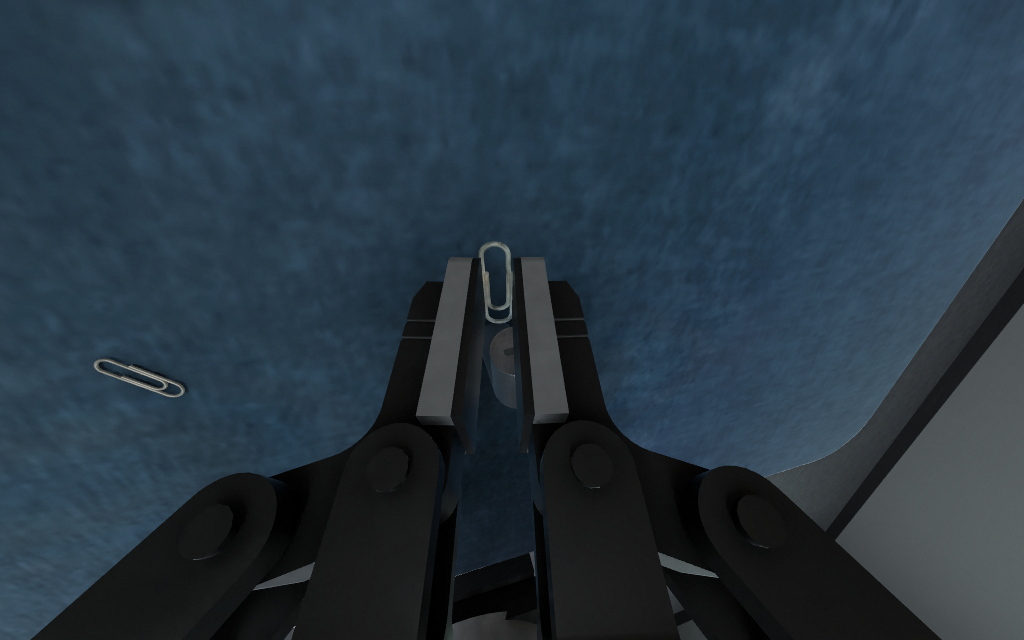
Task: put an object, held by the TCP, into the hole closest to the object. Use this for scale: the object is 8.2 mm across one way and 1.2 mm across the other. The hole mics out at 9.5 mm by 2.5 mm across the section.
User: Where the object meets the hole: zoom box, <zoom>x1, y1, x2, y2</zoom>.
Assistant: <zoom>460, 240, 600, 380</zoom>
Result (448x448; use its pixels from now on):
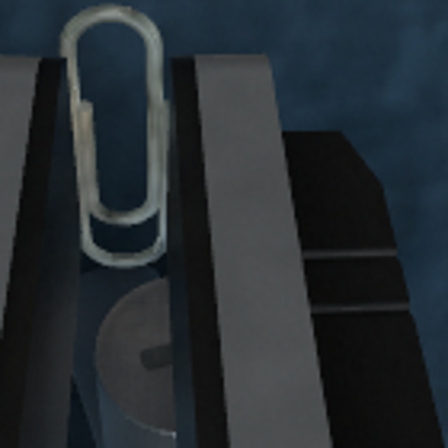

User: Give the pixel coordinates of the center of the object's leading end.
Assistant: [125, 264]

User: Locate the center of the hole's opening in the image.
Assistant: [187, 349]

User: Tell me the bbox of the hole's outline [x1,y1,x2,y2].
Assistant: [137, 327, 236, 372]

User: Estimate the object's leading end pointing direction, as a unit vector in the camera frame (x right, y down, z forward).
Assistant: [-0.01, 0.61, 0.79]

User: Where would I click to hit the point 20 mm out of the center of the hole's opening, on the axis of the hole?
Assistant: [191, 223]

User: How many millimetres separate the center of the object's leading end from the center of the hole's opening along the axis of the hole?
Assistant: 11.7 mm

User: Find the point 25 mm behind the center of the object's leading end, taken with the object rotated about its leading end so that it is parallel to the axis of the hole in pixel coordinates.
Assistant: [113, 51]

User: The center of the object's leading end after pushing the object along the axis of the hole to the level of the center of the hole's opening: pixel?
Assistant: [129, 333]

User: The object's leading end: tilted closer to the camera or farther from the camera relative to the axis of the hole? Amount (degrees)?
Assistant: Closer, 1 deg

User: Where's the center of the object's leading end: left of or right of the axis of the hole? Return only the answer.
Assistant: Left

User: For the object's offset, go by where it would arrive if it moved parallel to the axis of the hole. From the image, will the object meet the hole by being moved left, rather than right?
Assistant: No

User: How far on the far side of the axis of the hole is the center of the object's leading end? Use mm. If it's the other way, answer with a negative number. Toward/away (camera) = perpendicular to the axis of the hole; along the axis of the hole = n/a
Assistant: 2.0

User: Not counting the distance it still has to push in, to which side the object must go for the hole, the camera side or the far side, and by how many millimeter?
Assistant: To the camera side, 2.0 mm.

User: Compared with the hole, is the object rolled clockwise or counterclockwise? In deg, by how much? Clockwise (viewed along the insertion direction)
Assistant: Clockwise, 15 deg

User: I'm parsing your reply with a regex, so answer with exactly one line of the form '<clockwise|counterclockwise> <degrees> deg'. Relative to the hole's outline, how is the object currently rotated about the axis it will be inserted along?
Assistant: clockwise 15 deg
